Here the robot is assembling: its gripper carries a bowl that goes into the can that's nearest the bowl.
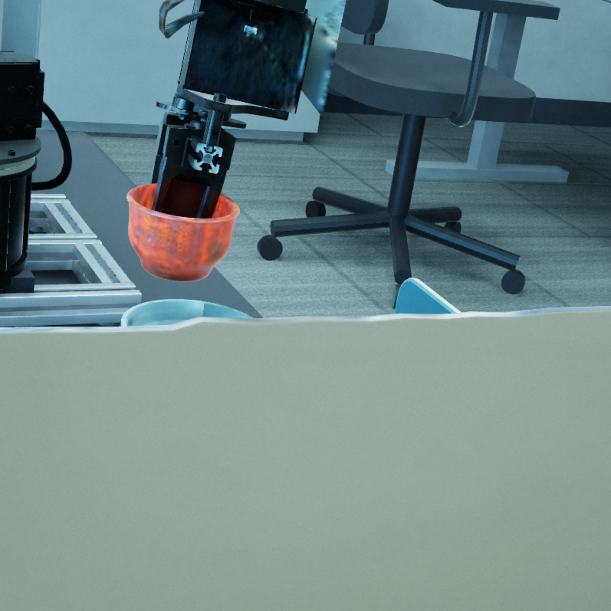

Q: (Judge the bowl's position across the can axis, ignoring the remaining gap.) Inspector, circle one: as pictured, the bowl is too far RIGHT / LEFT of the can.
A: Left
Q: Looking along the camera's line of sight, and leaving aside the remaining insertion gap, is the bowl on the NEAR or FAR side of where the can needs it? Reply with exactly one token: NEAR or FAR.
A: NEAR
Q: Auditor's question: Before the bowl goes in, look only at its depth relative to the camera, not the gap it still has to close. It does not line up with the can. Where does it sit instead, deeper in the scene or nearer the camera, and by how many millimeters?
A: Nearer the camera, 7 mm
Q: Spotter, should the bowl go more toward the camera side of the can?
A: No
